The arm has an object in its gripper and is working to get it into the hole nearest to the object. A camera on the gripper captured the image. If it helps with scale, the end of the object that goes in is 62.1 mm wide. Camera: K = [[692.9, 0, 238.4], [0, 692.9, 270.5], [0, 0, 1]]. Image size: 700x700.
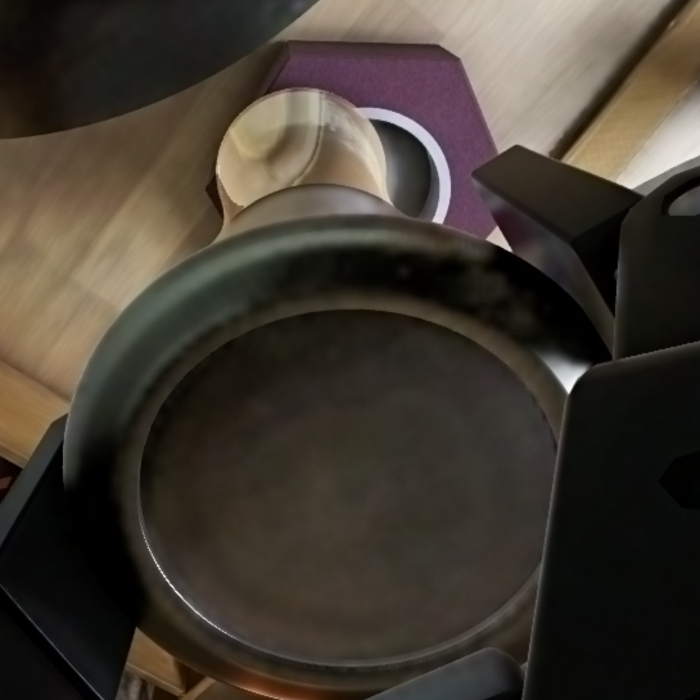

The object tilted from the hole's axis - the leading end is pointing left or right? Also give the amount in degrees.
left, 1°

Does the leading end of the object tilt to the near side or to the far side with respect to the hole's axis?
far side

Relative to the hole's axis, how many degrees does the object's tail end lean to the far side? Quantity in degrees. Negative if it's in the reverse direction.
-6

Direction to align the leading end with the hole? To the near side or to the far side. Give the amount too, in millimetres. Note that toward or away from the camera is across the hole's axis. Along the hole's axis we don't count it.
far side, 21 mm

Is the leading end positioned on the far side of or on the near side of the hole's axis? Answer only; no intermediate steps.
near side

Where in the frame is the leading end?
(300,173)

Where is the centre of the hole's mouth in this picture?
(360,196)

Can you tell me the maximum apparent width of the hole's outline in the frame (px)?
159 px

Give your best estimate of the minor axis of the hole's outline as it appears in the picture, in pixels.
146 px

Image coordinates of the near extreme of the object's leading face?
(280,89)

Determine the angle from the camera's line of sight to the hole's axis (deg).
20°

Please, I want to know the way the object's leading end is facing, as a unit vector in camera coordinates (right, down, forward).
[0.06, -0.33, 0.94]

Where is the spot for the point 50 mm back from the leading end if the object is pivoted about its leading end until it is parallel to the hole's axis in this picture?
(305,223)

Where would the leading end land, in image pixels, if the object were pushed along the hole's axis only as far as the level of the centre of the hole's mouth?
(298,158)
